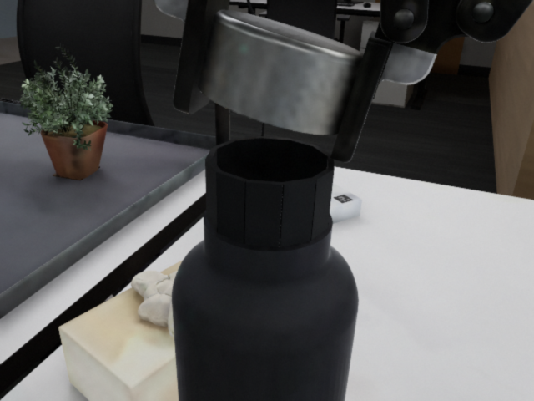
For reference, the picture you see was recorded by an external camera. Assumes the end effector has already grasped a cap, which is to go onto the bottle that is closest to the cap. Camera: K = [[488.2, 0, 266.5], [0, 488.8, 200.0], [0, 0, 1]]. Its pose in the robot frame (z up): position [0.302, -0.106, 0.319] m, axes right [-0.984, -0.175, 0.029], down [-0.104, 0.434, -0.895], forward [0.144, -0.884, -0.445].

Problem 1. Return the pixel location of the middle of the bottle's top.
(270, 157)
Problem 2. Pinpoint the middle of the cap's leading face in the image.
(272, 105)
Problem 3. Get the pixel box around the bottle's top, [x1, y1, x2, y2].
[205, 136, 334, 183]
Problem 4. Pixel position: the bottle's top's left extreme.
(205, 155)
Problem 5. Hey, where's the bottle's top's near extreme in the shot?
(269, 184)
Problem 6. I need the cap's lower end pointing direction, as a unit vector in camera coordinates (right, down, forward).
[-0.28, 0.88, 0.40]
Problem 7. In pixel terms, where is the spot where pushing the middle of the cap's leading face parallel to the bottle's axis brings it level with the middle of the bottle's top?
(270, 153)
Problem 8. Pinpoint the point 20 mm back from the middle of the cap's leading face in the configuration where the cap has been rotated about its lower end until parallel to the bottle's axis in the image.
(274, 42)
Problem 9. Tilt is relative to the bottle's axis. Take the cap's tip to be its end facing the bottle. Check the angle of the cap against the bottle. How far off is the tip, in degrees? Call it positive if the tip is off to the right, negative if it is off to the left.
-14°
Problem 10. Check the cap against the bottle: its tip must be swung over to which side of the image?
Right
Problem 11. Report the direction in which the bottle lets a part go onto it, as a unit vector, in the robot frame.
[0.00, 0.00, -1.00]
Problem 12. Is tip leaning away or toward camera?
toward
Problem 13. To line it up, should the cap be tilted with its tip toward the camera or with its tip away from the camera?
Tilt it 2° with its tip away from the camera.
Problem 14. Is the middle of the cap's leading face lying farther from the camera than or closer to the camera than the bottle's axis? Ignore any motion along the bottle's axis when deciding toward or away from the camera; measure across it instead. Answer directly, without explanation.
farther
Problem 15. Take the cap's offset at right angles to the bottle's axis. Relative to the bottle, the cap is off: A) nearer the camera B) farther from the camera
B
